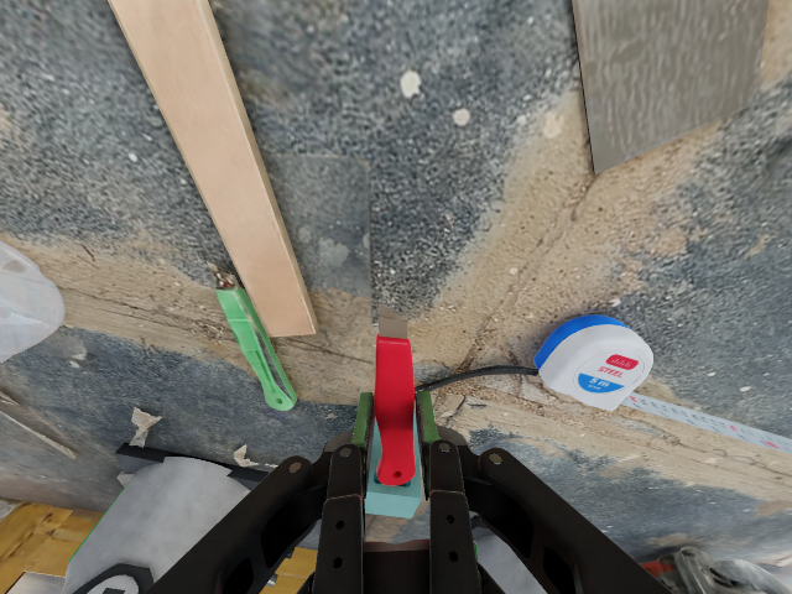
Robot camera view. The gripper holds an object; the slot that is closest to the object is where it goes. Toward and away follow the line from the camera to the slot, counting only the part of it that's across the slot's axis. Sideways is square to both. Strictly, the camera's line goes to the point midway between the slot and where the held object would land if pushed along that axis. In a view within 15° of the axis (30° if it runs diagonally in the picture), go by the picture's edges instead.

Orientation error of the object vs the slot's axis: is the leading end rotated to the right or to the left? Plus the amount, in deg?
13.2° right
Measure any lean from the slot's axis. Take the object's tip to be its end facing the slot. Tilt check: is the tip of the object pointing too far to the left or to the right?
right
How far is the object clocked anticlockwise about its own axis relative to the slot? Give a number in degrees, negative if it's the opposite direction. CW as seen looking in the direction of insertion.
9.3
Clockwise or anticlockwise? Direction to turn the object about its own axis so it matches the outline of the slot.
Clockwise
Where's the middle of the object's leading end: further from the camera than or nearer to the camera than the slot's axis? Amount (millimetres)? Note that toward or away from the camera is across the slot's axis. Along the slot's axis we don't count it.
6.3 mm nearer
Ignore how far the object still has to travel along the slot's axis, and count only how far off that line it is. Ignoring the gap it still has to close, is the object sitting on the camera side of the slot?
Yes
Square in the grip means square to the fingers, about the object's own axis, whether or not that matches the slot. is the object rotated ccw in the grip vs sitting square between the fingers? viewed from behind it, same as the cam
yes
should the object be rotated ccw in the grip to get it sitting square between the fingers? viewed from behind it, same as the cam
no
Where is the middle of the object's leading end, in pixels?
(396, 480)
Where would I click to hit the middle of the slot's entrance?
(392, 478)
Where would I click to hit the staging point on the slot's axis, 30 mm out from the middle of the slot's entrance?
(400, 456)
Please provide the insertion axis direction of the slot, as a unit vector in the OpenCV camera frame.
[-0.19, 0.84, 0.51]
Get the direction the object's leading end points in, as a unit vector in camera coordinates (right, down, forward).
[0.02, 0.89, 0.46]
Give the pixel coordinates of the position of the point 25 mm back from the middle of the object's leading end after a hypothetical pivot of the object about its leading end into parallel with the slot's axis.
(404, 462)
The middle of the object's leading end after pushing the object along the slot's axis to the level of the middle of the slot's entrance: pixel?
(393, 489)
